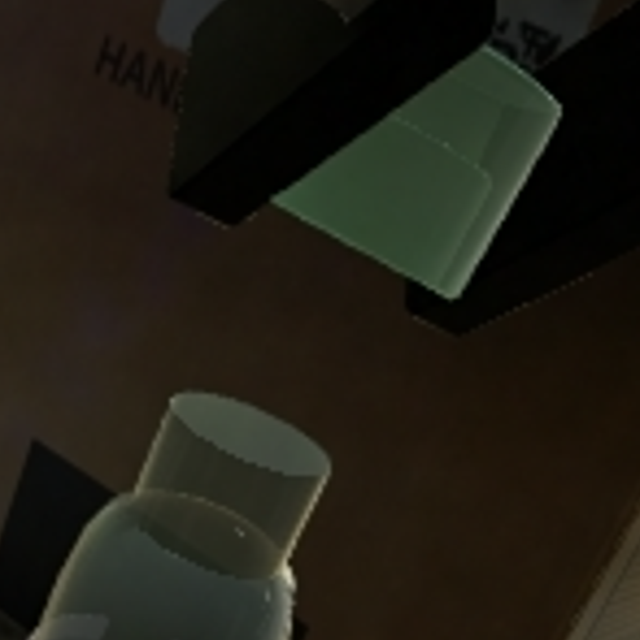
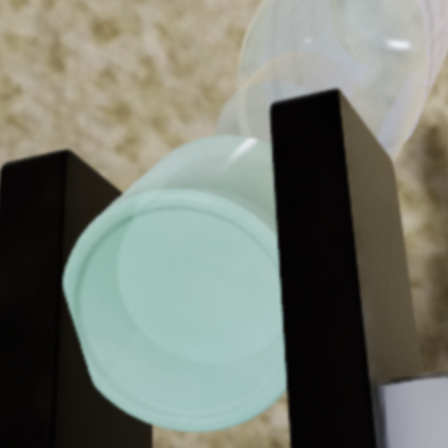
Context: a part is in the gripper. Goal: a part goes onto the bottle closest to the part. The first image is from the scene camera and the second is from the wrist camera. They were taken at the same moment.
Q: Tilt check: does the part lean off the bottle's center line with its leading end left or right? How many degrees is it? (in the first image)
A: left, 4°
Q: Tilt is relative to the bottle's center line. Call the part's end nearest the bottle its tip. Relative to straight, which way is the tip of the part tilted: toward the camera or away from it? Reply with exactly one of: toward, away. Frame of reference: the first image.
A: toward
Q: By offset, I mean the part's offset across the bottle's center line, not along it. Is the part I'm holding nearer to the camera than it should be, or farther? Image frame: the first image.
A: It's nearer than it should be.
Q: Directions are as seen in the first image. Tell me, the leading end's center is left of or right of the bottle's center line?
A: right
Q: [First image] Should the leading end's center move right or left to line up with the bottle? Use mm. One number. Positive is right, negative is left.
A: -1
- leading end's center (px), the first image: (350, 244)
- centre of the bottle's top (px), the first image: (252, 433)
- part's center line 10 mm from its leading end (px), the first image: (398, 152)
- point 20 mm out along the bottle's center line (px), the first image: (327, 264)
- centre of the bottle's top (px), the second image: (281, 147)
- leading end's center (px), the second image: (234, 236)
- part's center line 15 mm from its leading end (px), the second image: (198, 291)
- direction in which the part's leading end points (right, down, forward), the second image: [0.13, -0.16, 0.98]
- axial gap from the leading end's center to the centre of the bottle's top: 23 mm
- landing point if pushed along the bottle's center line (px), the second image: (288, 157)
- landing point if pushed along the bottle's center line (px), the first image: (261, 440)
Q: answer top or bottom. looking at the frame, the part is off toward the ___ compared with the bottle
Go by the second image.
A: bottom
